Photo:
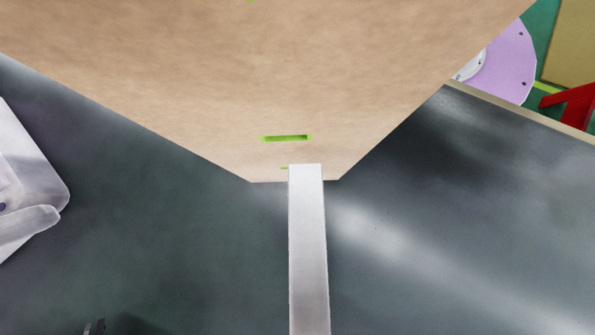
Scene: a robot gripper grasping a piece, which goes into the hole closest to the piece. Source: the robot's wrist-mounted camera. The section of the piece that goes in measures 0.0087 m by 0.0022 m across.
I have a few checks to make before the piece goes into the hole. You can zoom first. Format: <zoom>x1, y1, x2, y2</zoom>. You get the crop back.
<zoom>230, 115, 450, 335</zoom>
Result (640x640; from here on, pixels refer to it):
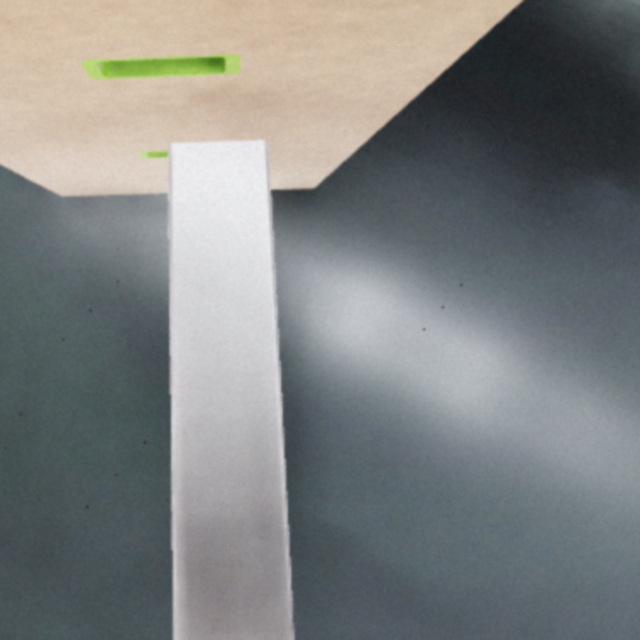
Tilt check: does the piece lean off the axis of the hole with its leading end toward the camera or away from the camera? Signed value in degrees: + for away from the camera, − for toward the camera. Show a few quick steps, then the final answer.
If it were straight, the piece would be seen about 77° from end-on
It's seen about 82° from end-on
Its tail end leans 82 - 77 = 5° away from the camera, so its leading end points toward the camera
So: -5
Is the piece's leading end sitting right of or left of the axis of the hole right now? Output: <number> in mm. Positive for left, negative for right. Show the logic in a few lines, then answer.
Leading end at [218, 142], hole at [162, 67]
Gap along the axis ≈ 5.5 mm
Pushed straight in, it lands at [215, 81]
Its miss has a component of 53.0 px right
Scale that way ≈ 11.95 px/mm
Offset = 53.0 / 11.95 = 4.4 mm
So: -4.4
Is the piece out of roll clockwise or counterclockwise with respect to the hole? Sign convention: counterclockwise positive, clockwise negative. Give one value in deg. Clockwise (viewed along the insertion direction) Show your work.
Across its leading end, its midline runs from [168, 144] to [268, 141]
Matched to the hole, that would run from [168, 143] to [268, 141]
So it's rolled about 2° counterclockwise
So: 2
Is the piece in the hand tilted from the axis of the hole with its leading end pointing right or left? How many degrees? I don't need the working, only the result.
Right, 1°
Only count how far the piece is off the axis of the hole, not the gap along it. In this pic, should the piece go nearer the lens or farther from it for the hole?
Nearer
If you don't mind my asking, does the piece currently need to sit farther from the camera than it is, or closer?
closer
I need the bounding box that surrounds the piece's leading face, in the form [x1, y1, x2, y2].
[167, 139, 268, 145]
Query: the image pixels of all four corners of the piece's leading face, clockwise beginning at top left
[167, 142], [268, 139], [267, 143], [170, 145]
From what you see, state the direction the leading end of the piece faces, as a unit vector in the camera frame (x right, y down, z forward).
[-0.02, -0.99, 0.12]
